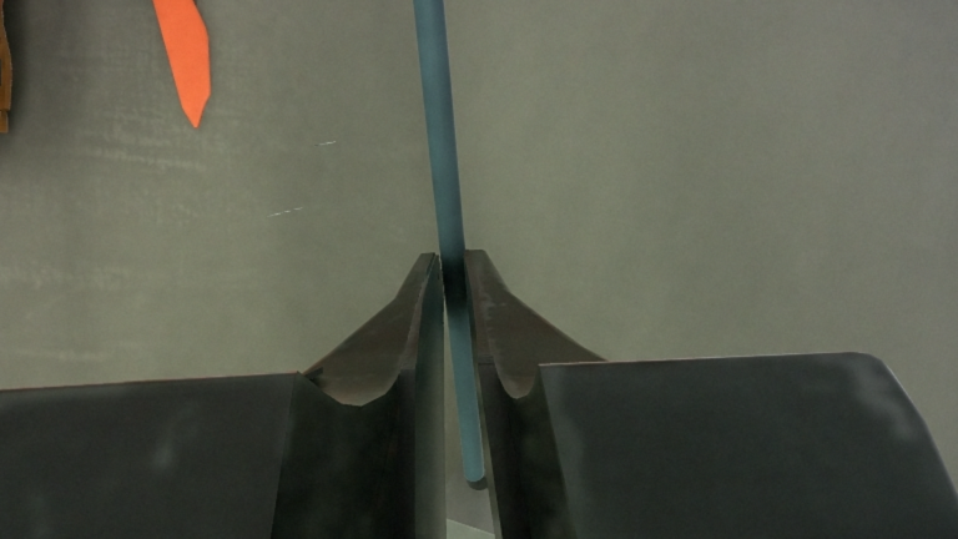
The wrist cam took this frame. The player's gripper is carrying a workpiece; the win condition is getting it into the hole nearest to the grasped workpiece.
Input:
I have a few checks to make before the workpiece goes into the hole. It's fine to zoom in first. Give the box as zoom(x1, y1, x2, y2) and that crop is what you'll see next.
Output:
zoom(400, 360, 540, 500)
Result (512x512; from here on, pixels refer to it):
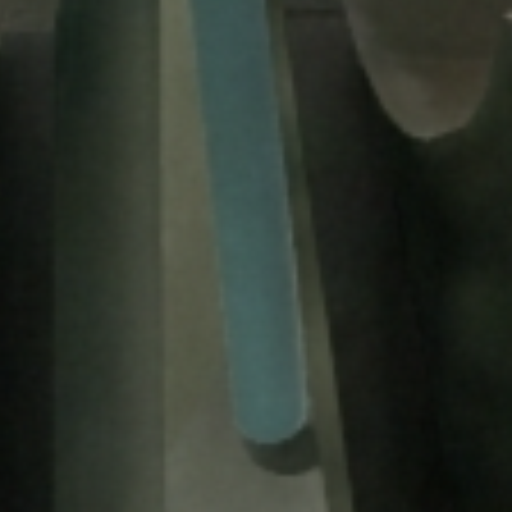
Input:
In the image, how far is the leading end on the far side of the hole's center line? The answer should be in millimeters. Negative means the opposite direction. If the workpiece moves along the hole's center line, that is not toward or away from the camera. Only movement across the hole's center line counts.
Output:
-2.4
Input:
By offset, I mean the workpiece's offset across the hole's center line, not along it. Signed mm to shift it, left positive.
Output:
-1.7 mm
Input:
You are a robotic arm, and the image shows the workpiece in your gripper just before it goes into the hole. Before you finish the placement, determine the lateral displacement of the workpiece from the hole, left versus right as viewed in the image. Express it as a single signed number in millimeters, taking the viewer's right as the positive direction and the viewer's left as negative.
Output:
-1.7 mm
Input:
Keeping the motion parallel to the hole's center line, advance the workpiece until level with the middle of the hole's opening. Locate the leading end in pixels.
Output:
(273, 456)
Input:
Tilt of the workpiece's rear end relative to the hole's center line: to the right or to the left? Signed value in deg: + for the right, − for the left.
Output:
0
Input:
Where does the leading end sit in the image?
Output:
(270, 416)
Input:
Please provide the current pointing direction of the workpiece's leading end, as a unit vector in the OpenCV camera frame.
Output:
[0.05, 0.77, 0.64]
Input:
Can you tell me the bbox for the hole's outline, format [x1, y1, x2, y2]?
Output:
[241, 392, 338, 475]
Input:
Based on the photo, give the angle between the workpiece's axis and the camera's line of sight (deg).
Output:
32
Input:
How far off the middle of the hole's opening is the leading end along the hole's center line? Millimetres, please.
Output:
6.1 mm
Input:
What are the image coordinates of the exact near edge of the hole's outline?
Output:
(293, 475)
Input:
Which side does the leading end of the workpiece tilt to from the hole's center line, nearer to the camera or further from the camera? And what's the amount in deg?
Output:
4° further
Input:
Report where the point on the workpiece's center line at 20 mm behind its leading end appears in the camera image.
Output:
(257, 285)
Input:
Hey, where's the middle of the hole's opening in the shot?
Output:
(290, 433)
